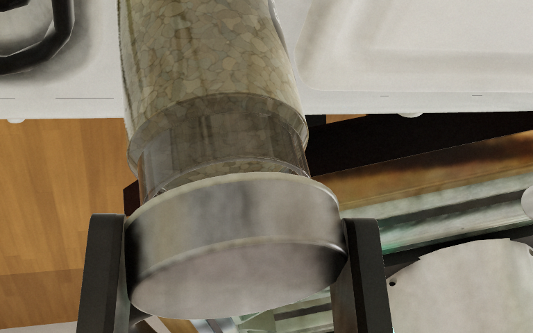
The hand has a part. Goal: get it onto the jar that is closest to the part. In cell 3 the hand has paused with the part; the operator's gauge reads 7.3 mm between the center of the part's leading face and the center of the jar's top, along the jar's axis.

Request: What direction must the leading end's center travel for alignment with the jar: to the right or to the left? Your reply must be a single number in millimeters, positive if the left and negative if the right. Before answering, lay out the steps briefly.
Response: Leading end at [231, 223], jar at [228, 205]
Gap along the axis ≈ 7.3 mm
Pushed straight on, it lands at [226, 194]
Its miss has a component of 0.4 px to the left
Scale that way ≈ 4.56 px/mm
Offset = 0.4 / 4.56 = 0.1 mm
=> -0.1
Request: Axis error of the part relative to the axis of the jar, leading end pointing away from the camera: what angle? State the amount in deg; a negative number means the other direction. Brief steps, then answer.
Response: If it were straight, the part would be seen about 63° from end-on
It's seen about 66° from end-on
Its rear end leans 66 - 63 = 3° further from the camera, so its leading end points nearer to the camera
=> -3
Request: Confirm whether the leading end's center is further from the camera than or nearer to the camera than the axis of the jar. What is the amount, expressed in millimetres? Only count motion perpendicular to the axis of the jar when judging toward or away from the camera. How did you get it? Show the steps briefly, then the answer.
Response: Leading end at [231, 223], jar at [228, 205]
Gap along the axis ≈ 7.3 mm
Pushed straight on, it lands at [226, 194]
Its miss has a component of 11.4 px nearer to the camera
Scale that way ≈ 2.23 px/mm
Offset = 11.4 / 2.23 = 5.1 mm
=> nearer, 5.1 mm
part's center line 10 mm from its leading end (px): [238, 268]
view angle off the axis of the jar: 61 deg
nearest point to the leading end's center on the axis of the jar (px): [233, 234]
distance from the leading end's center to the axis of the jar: 5.1 mm
